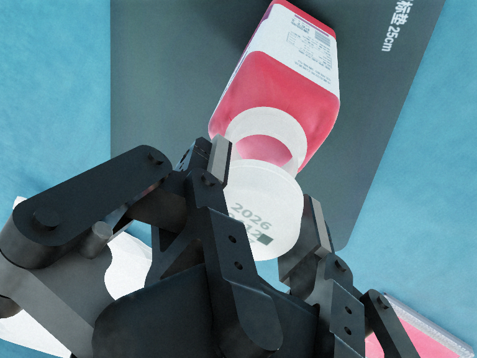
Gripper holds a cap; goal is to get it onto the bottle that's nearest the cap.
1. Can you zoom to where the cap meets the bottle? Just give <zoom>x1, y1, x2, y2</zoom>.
<zoom>190, 110, 350, 270</zoom>
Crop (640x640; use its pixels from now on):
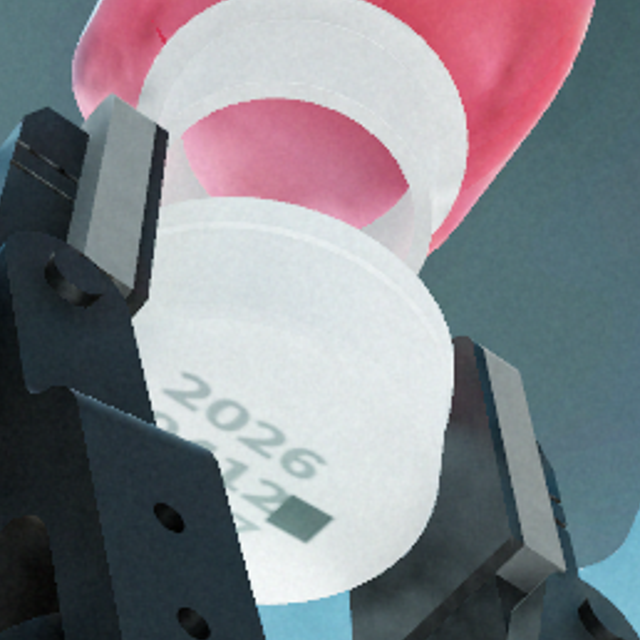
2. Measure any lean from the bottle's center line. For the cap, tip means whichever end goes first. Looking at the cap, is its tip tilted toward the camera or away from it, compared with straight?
toward
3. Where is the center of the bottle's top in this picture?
(282,216)
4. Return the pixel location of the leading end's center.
(254,352)
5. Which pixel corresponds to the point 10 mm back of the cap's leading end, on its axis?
(239,422)
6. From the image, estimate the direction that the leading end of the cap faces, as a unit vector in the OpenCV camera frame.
[0.18, -0.64, 0.75]
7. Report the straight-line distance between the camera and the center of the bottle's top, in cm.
20.7 cm
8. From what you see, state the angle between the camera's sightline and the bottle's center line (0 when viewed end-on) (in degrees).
32°
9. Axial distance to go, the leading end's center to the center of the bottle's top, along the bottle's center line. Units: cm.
2.61 cm
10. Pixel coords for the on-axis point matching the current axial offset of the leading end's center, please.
(252,351)
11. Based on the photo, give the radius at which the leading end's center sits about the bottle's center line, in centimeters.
0.03 cm
